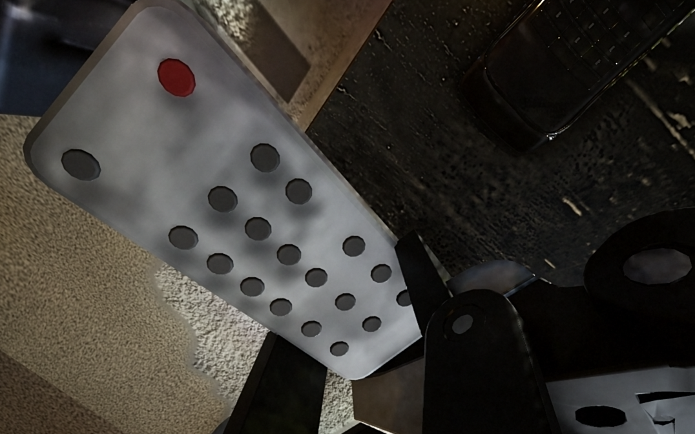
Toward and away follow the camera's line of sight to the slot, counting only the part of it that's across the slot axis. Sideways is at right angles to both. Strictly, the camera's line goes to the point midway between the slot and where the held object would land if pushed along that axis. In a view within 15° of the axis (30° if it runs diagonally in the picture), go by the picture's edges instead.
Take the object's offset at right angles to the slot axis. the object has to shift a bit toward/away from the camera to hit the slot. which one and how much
away, 10 mm

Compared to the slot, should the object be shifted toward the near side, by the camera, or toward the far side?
Toward the far side, 10 mm.

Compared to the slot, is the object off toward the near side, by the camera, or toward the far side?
Toward the near side, 10 mm.

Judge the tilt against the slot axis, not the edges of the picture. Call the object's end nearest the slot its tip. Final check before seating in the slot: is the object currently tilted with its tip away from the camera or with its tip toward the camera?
It is tilted with its tip 8.7° toward the camera.

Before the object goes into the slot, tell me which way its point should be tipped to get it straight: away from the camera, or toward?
Away

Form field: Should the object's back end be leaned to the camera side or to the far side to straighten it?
The back end should be leaned 8.7° to the camera side.

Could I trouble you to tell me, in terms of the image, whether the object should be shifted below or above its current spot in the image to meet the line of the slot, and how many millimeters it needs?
Above, 2 mm

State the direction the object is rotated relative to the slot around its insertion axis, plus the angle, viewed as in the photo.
counterclockwise, 11.1°

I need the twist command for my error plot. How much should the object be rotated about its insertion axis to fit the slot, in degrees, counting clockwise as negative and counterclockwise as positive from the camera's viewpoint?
-11.1°

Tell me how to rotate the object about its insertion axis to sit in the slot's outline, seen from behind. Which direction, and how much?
Clockwise, 11.1 degrees

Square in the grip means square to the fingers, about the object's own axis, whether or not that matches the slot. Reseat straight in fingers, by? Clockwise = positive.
+5.8°

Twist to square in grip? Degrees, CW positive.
+5.8°
